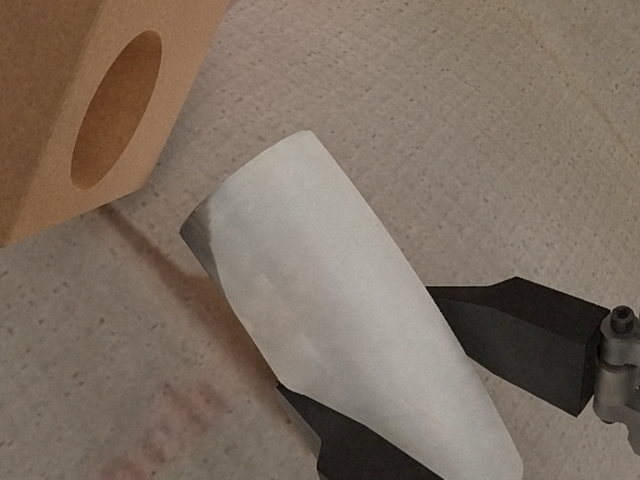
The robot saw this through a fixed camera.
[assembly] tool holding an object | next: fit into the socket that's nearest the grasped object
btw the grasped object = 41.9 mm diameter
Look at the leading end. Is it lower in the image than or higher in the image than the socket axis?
Lower

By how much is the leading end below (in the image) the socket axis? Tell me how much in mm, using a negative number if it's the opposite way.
1.5

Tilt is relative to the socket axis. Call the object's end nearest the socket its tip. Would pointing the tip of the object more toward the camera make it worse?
No

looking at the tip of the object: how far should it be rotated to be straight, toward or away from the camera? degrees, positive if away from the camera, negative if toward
-9°

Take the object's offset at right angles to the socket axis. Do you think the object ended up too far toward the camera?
No

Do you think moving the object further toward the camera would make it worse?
No

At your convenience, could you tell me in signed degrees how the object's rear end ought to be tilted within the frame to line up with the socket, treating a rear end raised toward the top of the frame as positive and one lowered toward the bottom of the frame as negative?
+24°

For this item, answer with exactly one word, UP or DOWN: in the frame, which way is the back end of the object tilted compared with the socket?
DOWN
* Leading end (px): (247, 184)
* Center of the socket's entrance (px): (119, 112)
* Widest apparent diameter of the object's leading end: 166 px
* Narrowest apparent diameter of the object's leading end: 30 px
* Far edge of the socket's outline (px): (139, 122)
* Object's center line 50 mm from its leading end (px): (363, 351)
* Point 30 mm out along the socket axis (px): (227, 167)
